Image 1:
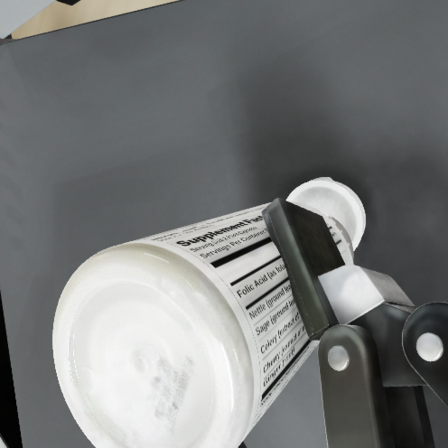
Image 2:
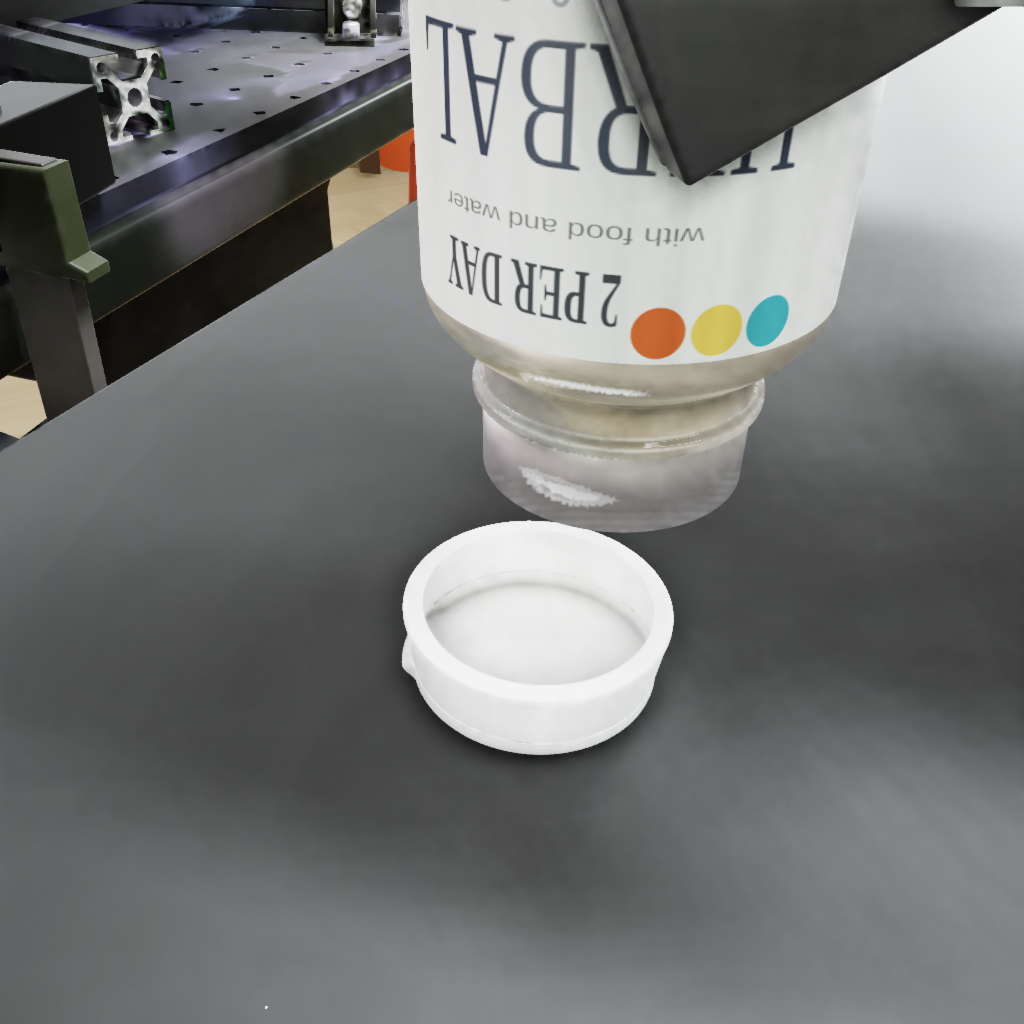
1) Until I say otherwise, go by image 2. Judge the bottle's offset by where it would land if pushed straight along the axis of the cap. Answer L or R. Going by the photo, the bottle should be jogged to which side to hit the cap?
L

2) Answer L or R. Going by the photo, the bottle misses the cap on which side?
R

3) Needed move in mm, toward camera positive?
2.3 mm

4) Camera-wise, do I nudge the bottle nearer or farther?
nearer

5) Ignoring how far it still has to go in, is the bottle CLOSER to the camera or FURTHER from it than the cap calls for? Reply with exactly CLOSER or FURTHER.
FURTHER

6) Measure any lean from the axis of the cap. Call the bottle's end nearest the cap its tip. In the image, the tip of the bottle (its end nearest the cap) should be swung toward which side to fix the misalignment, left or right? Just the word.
left

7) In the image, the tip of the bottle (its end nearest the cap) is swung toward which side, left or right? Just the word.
right

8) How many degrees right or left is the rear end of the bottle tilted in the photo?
1.7° left.
